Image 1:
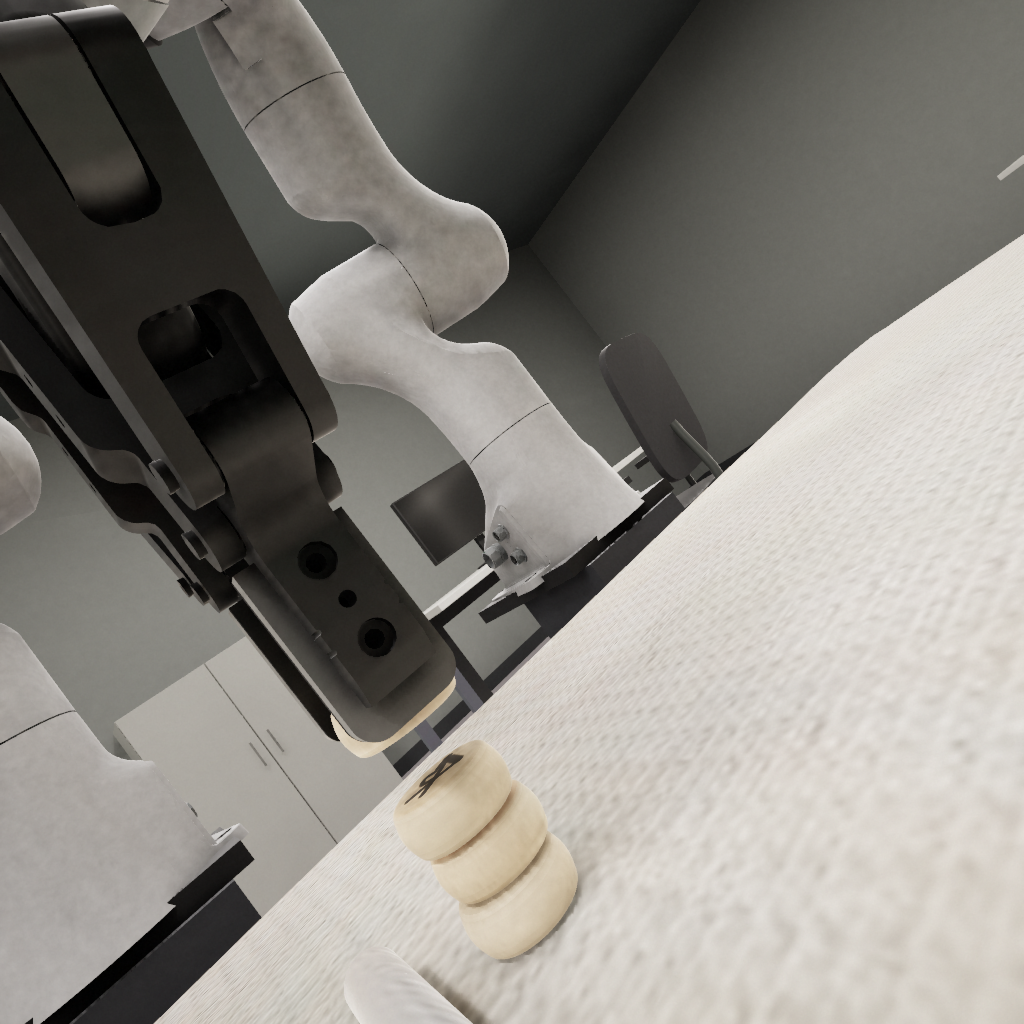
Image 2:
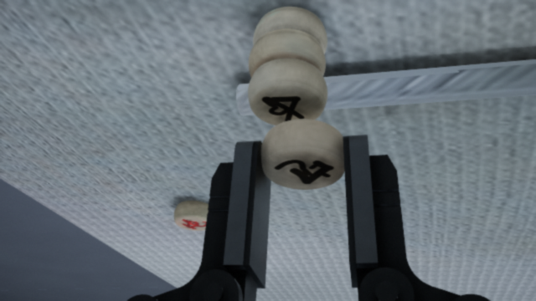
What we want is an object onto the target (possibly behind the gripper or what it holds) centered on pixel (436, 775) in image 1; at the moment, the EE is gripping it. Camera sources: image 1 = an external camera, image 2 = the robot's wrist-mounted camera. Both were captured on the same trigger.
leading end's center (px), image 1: (410, 721)
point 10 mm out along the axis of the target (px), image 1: (407, 736)
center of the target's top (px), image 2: (286, 108)
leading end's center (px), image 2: (304, 139)
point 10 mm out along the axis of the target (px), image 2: (285, 135)
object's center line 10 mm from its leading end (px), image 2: (303, 169)
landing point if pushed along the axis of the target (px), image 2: (305, 105)
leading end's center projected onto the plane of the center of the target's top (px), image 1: (449, 772)

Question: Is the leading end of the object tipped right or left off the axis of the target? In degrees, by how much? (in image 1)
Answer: left, 1 degree

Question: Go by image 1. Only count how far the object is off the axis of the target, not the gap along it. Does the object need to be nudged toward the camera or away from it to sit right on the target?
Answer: Away from it
